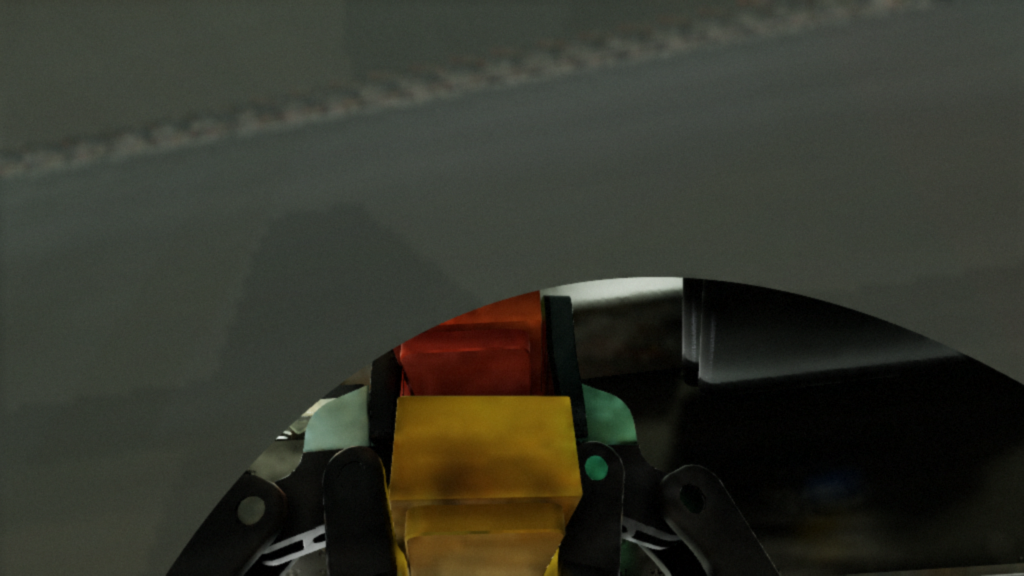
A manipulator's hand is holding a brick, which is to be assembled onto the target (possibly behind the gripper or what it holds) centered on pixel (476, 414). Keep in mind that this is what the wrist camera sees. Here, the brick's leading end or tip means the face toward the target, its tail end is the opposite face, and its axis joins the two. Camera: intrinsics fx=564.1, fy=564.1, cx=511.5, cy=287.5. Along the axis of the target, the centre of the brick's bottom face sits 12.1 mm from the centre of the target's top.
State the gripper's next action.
Twist the brick 8 degrees anticlockwise, as seen from its tail end. Then guide it straight on.

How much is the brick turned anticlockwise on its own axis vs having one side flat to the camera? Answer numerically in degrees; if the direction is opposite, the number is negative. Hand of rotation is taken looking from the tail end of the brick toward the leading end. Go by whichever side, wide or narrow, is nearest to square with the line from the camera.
-3

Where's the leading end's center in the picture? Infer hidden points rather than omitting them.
(476, 464)

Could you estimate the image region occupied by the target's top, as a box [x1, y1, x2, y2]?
[395, 346, 534, 463]

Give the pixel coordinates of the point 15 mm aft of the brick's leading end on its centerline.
(477, 533)

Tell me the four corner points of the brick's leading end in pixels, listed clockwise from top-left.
(397, 394), (570, 394), (528, 511), (410, 514)

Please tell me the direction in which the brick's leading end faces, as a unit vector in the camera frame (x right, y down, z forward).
[-0.06, -0.76, 0.64]

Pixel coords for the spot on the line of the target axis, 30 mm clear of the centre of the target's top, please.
(475, 548)

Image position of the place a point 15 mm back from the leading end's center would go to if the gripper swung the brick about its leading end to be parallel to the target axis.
(475, 534)

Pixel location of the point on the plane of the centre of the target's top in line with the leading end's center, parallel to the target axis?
(476, 415)
